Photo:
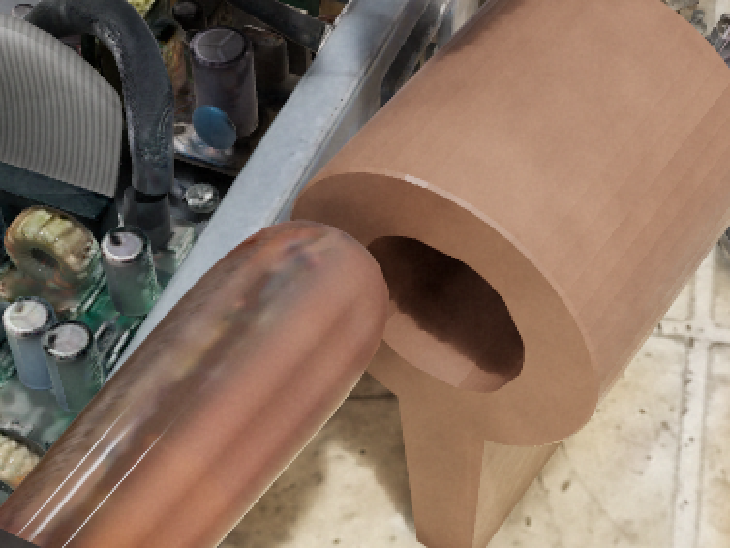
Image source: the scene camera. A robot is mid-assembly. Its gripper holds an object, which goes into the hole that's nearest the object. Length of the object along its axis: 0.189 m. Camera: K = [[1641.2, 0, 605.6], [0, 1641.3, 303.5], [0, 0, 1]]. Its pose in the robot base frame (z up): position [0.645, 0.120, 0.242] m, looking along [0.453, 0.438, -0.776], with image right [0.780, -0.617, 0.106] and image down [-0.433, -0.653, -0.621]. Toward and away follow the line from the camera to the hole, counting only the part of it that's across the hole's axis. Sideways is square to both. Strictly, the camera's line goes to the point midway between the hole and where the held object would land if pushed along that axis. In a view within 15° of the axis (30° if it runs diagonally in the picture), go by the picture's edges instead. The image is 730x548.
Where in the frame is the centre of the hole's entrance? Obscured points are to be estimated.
[437, 316]
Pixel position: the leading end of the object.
[347, 258]
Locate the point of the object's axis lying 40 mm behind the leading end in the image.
[152, 476]
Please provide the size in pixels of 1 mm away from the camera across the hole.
3.8
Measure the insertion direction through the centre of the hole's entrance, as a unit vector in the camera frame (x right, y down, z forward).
[0.49, -0.65, 0.59]
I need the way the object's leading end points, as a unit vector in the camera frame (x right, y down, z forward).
[0.48, -0.66, 0.58]
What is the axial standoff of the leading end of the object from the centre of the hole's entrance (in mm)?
6.0 mm
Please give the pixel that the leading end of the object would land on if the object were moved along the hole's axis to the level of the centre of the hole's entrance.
[373, 229]
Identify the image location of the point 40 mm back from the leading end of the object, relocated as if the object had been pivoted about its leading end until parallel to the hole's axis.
[149, 473]
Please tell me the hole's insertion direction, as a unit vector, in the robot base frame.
[0.93, 0.38, 0.00]
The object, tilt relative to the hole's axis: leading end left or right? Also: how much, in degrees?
Left, 1 degree
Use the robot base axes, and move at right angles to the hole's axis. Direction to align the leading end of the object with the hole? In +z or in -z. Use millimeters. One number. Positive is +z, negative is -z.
-11.4
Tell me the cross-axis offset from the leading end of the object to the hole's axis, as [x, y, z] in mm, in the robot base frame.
[4.0, -9.7, -11.4]
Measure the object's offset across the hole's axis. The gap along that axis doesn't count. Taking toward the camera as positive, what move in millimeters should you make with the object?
-6.1 mm
